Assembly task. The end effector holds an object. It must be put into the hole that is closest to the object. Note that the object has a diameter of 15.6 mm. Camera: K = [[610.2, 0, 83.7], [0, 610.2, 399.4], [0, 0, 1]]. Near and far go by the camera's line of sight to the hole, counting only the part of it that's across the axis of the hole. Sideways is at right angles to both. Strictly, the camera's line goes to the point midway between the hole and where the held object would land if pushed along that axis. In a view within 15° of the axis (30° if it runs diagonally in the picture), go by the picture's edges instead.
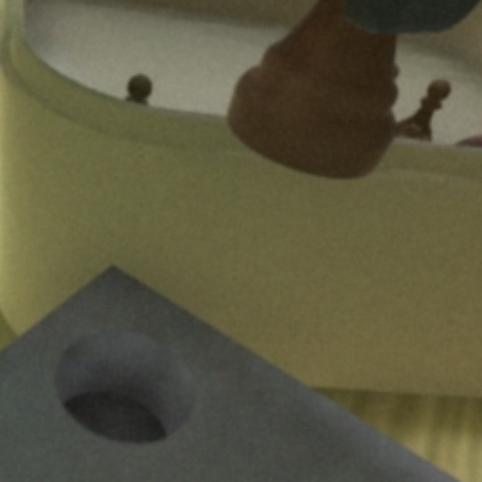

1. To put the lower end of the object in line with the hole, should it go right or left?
left

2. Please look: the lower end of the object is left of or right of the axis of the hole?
right

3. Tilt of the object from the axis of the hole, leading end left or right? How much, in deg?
1 deg left

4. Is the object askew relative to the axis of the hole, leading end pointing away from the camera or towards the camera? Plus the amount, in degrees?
8 deg towards

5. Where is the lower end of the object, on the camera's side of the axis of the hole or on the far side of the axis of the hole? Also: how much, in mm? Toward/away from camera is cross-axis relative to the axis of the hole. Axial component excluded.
7.6 mm to the far side

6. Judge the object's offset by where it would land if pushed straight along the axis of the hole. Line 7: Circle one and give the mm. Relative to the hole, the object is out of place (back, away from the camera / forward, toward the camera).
Back, away from the camera, 7.6 mm

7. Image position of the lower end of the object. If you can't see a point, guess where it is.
(299, 142)

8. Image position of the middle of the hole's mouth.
(125, 382)

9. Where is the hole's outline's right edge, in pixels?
(193, 408)

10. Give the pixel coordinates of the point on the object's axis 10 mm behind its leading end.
(349, 29)

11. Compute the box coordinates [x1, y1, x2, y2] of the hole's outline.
[54, 330, 195, 443]

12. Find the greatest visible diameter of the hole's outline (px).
144

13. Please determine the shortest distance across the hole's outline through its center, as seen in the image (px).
108

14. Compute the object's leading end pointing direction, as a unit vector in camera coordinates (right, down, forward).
[-0.19, 0.68, 0.70]

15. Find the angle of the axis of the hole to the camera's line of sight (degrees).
40

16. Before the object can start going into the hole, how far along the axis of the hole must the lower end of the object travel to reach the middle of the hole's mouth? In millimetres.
34.6 mm

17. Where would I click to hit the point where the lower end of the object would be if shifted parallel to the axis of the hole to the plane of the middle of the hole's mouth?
(198, 366)
